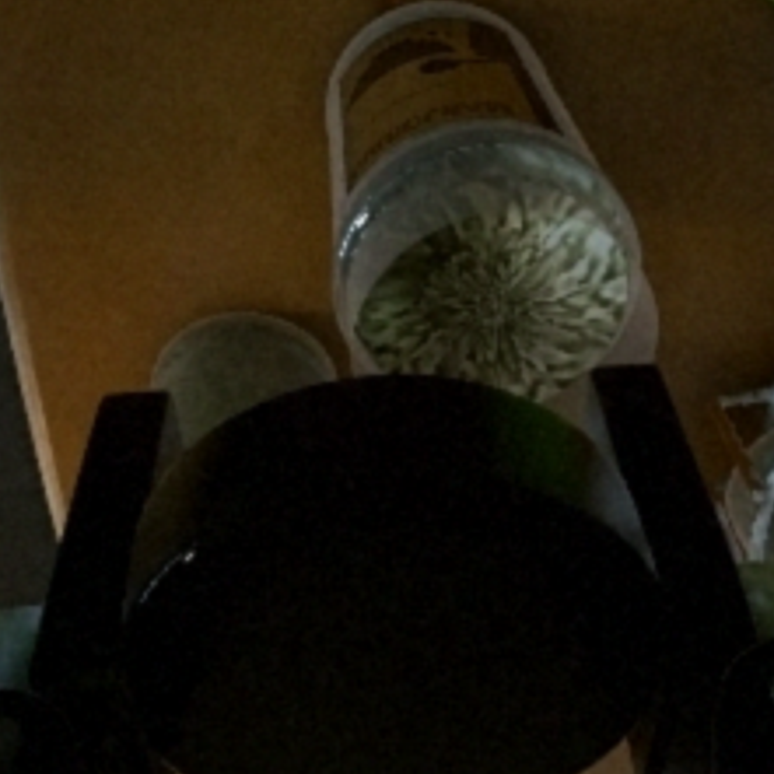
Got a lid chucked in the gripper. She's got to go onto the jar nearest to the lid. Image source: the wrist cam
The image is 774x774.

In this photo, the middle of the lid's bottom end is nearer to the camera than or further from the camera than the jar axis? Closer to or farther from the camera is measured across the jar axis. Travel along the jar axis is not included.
nearer
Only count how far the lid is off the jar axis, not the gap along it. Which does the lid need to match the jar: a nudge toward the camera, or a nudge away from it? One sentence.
It needs a nudge away from the camera.
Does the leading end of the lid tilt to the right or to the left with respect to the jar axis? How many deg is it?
0°
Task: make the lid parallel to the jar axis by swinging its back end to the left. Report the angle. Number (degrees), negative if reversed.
0
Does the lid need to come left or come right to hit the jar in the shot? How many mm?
Right, 16.4 mm
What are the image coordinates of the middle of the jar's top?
(494, 304)
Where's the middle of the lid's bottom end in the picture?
(388, 582)
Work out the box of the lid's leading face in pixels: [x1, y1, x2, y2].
[132, 372, 638, 732]
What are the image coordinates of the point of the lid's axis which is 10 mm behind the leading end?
(396, 671)
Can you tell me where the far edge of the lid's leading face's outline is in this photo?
(428, 727)
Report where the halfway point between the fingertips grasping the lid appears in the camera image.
(384, 439)
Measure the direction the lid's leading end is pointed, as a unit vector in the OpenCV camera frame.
[-0.07, -0.59, 0.80]
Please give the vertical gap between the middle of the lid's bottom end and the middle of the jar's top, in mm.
56.4 mm
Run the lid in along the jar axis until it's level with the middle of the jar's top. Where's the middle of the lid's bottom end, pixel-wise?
(360, 261)
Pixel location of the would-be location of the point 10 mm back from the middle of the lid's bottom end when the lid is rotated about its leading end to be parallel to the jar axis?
(396, 673)
